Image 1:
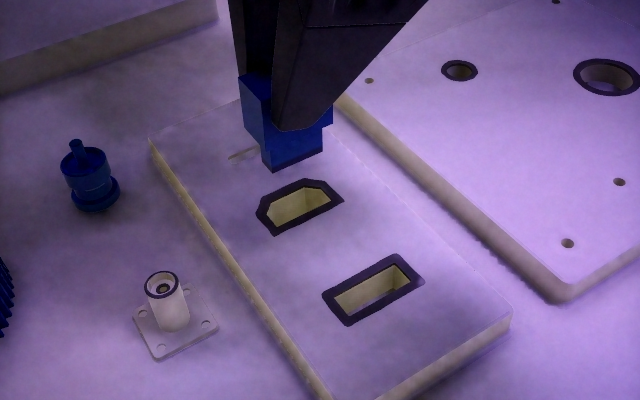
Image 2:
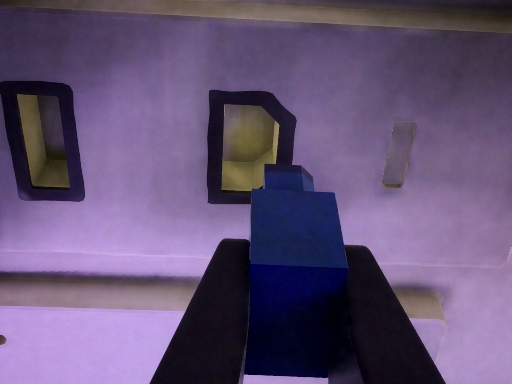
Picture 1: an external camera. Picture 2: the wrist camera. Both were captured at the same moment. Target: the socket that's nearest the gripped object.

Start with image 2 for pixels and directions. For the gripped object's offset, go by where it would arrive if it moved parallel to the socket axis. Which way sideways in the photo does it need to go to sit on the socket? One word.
left
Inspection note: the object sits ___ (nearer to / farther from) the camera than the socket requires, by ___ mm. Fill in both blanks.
Farther from, 3.5 mm
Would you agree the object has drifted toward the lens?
No
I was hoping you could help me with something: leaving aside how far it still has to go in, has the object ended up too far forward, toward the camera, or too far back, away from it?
back
